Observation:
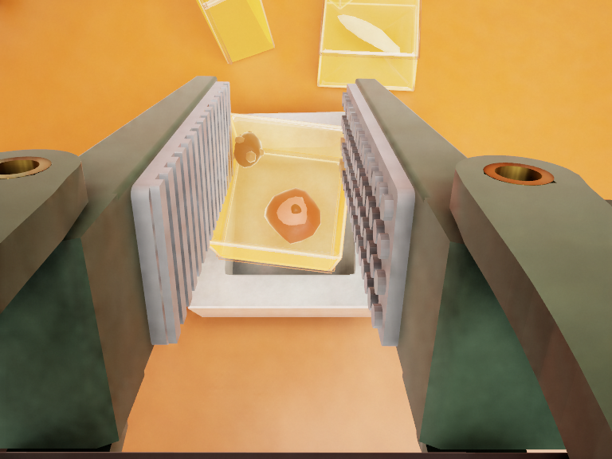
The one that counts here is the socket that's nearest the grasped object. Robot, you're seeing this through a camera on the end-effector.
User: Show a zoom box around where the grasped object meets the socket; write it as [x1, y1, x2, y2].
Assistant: [110, 90, 400, 380]
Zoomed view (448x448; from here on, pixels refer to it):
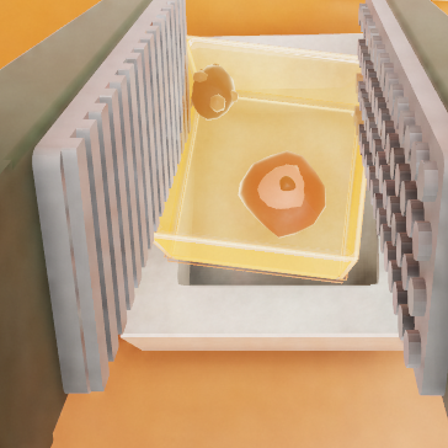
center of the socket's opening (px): (279, 183)
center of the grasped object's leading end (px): (268, 182)
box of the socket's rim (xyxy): [176, 87, 379, 285]
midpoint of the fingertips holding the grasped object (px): (271, 64)
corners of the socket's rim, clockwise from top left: (188, 90), (375, 87), (379, 284), (176, 285)
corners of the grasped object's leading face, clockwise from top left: (196, 87), (365, 108), (346, 285), (164, 262)
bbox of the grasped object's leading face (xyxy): [164, 87, 365, 285]
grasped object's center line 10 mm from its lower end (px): (267, 158)
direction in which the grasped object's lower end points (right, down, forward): [-0.02, 0.33, 0.94]
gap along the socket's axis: 3 mm
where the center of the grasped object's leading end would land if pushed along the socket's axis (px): (269, 188)
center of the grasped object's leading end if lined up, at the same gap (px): (278, 177)
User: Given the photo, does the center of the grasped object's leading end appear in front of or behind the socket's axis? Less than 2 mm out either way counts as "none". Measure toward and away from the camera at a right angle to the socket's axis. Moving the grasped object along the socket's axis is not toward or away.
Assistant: none
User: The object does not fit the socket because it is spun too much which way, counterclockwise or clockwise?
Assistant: clockwise
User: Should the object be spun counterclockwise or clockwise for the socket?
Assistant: Counterclockwise
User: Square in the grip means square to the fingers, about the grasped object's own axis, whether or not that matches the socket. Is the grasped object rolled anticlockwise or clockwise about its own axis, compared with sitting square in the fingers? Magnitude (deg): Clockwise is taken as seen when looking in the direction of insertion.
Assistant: 6.9° clockwise
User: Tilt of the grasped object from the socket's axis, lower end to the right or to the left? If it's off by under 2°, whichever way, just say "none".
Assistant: left
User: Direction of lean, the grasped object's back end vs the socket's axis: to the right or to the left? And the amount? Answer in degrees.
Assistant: 4.5° right
